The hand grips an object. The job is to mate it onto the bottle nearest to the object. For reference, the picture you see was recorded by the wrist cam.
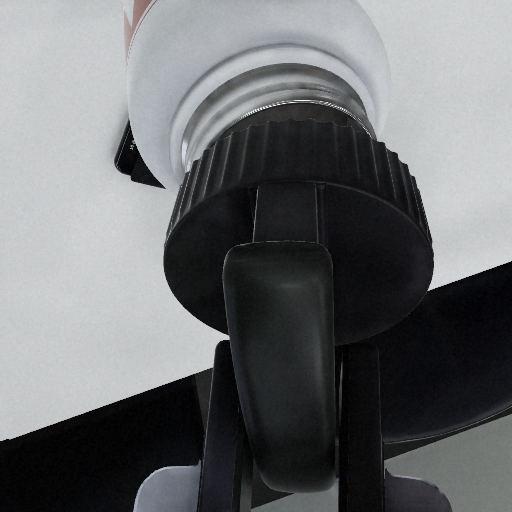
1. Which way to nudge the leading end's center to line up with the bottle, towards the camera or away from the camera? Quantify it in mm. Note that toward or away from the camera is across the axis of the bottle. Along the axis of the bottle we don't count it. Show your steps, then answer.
Leading end at [296, 218], bottle at [285, 182]
Gap along the axis ≈ 15.3 mm
Pushed straight on, it lands at [285, 182]
Its miss has a component of 0.2 px towards the camera
Scale that way ≈ 2.43 px/mm
Offset = 0.2 / 2.43 = 0.1 mm
Answer: 0.1 mm away
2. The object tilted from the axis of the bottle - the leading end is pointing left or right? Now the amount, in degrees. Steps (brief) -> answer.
Leading end at [296, 218]
50 mm back along its center line: [294, 378]
If it were straight, that would be at [348, 373]
The difference has a component of 53.0 px left
At about 4.47 px/mm, that's 53.0 / 4.47 = 11.9 mm
Its rear end leans asin(11.9 / 50) = 14° that way, so its leading end points right
Answer: 14° right
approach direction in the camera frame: [-0.18, -0.74, 0.64]
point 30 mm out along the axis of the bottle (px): [310, 256]
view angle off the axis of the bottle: 43°
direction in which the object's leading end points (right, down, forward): [0.06, -0.76, 0.65]
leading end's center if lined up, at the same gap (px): [297, 218]
